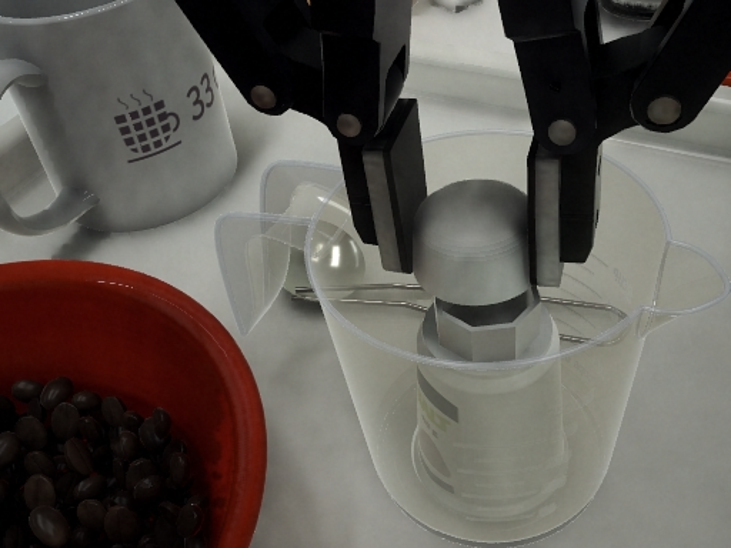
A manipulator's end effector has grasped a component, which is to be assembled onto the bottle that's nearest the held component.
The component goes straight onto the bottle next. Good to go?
No. Move the component 2 mm right and 7 mm closer to the camera. Then slide it straight on.
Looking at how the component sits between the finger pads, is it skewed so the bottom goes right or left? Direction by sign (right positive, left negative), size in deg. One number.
0
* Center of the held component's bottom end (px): [478, 259]
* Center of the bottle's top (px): [485, 292]
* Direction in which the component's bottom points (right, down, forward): [0.15, 0.75, 0.65]
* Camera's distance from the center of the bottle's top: 20.5 cm
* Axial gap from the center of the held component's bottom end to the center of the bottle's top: 4 mm
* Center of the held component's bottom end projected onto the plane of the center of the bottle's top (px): [478, 272]
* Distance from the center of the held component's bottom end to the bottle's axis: 7 mm
